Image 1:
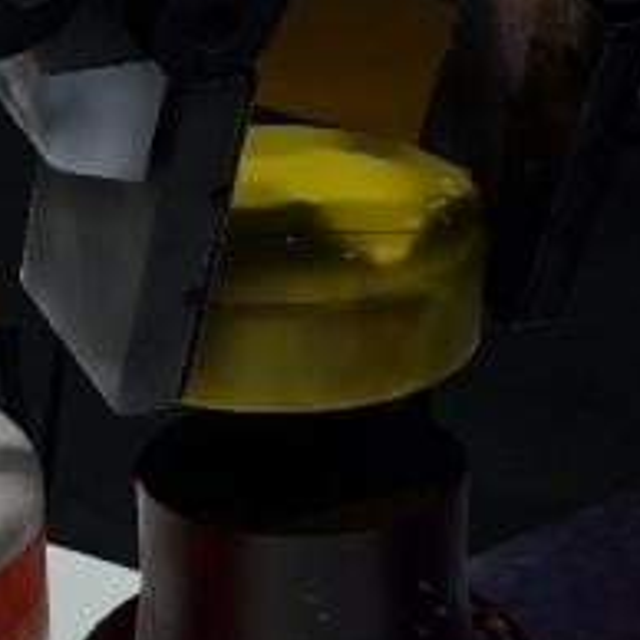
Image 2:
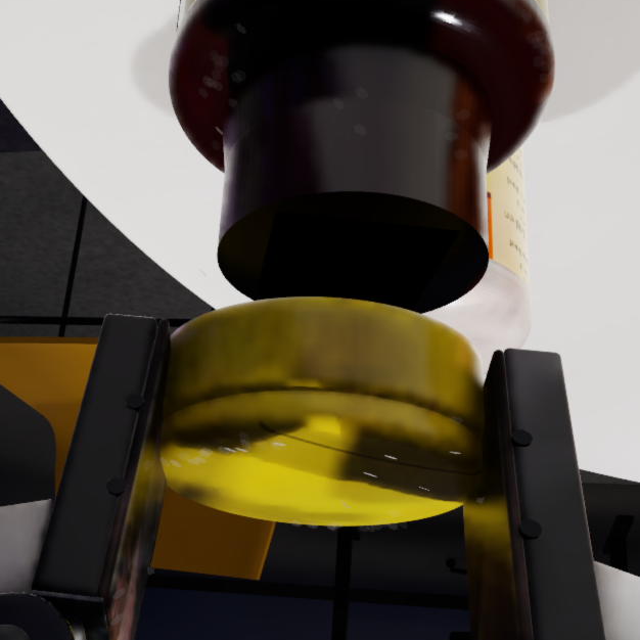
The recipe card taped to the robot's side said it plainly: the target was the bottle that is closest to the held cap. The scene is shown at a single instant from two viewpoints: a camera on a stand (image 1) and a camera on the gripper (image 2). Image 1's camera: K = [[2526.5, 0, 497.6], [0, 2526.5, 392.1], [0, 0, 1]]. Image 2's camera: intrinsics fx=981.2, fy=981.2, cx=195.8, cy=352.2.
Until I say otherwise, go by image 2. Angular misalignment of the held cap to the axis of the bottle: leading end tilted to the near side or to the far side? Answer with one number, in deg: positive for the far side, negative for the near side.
+1
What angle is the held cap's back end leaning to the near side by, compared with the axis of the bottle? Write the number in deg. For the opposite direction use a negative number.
+1
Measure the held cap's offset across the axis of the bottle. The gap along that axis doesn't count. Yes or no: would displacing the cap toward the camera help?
Yes
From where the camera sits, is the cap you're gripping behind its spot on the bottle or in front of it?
Behind
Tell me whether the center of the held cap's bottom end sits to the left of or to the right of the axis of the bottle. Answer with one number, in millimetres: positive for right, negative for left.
-3
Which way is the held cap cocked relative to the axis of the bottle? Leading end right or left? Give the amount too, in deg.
0°
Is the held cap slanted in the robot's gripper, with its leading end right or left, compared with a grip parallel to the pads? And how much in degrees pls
left, 2°
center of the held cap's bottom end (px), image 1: x=281, y=327
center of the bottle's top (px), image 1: x=302, y=462
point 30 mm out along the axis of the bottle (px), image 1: x=299, y=174
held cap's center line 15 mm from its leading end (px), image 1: x=280, y=187
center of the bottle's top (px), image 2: x=349, y=264
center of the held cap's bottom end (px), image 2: x=318, y=370
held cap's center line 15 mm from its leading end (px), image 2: x=314, y=485
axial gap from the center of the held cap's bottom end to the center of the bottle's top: 11 mm
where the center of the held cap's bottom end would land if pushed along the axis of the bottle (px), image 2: x=322, y=294
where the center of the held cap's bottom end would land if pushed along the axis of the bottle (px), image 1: x=282, y=425
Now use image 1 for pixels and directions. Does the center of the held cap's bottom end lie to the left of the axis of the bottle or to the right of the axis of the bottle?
left
